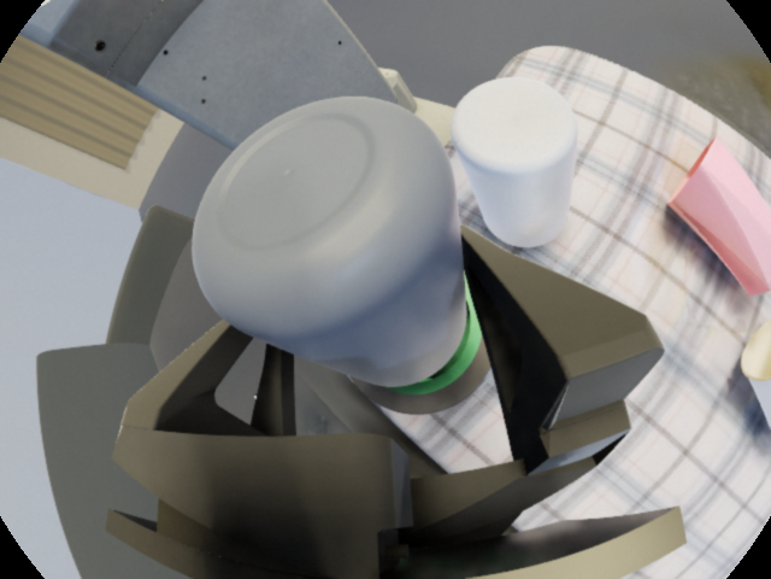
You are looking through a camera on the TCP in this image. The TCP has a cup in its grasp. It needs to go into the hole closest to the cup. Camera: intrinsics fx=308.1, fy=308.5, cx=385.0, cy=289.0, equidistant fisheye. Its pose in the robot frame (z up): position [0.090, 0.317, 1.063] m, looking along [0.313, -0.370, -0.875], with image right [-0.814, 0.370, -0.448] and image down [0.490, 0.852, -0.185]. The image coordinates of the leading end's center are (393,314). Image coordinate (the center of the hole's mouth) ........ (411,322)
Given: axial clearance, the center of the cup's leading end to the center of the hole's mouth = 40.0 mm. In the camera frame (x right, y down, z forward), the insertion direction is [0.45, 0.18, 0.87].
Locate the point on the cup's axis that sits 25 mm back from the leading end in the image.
(380,297)

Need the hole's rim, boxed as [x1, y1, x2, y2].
[359, 264, 470, 382]

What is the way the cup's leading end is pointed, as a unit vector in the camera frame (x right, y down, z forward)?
[0.25, 0.37, 0.90]

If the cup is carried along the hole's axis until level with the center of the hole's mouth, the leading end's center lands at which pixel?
(421,321)

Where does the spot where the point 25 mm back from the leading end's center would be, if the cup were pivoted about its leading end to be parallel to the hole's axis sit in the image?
(369,307)

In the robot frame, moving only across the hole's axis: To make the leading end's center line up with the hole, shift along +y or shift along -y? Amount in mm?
2.5 mm -y

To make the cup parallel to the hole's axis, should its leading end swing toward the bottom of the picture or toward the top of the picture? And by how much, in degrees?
13° up

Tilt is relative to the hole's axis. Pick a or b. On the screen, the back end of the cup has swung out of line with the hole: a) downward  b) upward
b

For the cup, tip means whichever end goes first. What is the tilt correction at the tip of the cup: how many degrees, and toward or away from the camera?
9° toward the camera

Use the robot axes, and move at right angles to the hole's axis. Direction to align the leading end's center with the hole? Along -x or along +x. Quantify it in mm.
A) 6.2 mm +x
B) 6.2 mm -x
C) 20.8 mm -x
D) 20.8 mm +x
A

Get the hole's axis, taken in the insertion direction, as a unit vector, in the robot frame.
[0.00, 0.00, -1.00]

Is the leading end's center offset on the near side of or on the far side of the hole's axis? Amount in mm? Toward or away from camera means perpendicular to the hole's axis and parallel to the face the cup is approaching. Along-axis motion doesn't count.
6.3 mm to the near side

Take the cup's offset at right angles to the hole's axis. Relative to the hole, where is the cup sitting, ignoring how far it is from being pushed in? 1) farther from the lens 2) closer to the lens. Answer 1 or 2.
2

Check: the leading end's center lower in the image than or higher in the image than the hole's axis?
higher

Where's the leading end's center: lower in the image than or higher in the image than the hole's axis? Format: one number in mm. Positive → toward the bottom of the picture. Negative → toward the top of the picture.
-2.1
